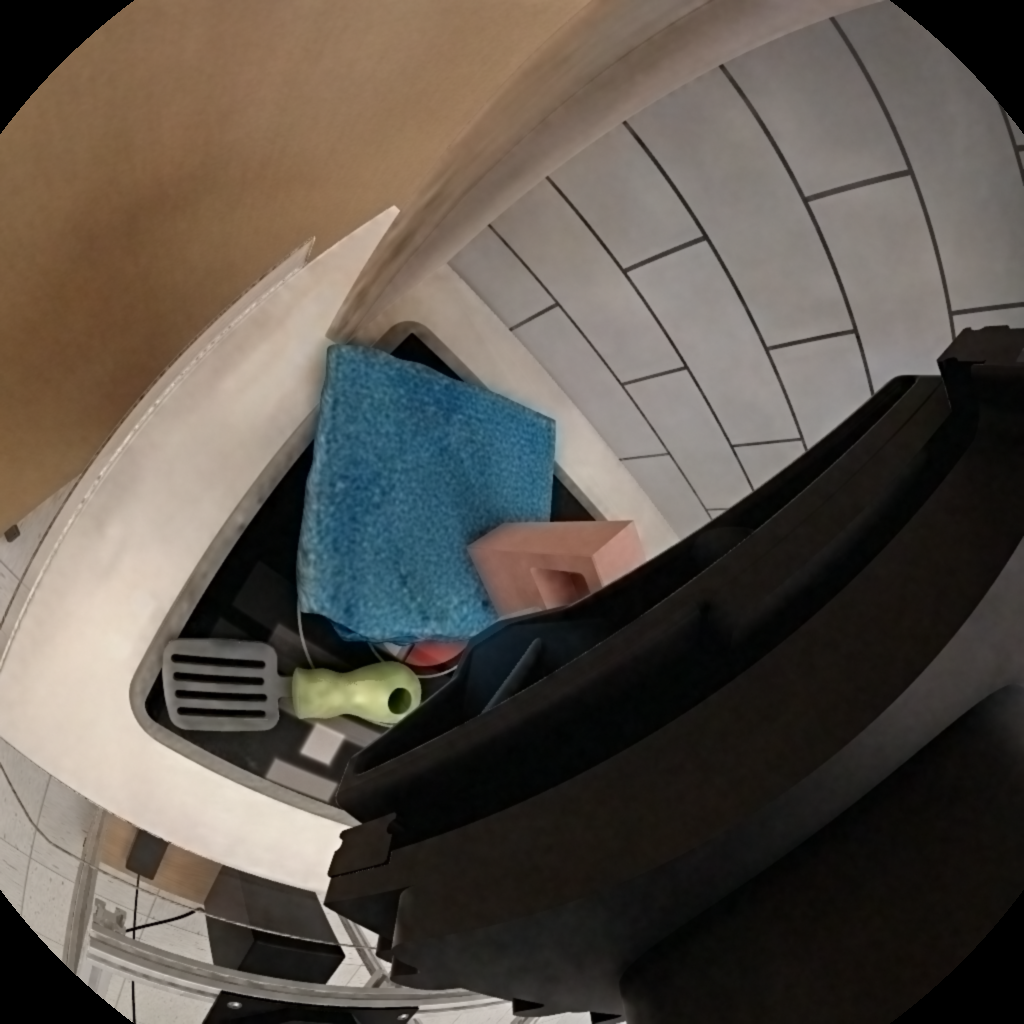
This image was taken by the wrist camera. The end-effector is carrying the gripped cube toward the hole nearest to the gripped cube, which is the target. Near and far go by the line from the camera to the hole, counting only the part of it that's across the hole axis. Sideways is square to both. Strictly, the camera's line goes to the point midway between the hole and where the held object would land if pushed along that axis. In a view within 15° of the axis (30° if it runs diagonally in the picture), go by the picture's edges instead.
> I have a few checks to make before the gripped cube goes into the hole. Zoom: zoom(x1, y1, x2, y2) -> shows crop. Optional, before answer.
zoom(460, 500, 650, 690)
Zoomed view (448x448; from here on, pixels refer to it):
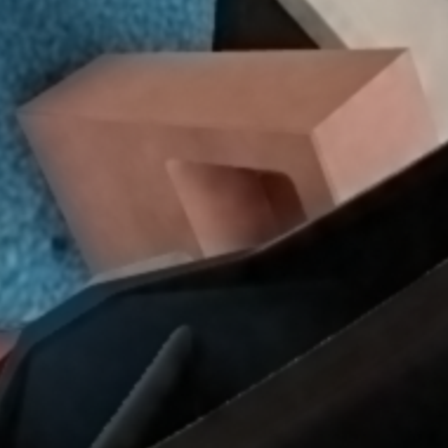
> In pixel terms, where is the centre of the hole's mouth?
(255, 246)
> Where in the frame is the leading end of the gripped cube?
(198, 322)
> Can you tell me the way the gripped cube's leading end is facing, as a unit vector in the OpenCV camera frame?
[0.58, -0.57, 0.58]
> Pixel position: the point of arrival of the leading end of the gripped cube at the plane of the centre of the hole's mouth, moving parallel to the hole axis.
(263, 265)
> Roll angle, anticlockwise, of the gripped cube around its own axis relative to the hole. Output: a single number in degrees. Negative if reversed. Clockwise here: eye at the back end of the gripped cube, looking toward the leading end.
19
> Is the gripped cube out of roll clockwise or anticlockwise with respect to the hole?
Anticlockwise
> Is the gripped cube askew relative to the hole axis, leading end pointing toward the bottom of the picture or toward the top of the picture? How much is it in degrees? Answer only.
Up, 11°
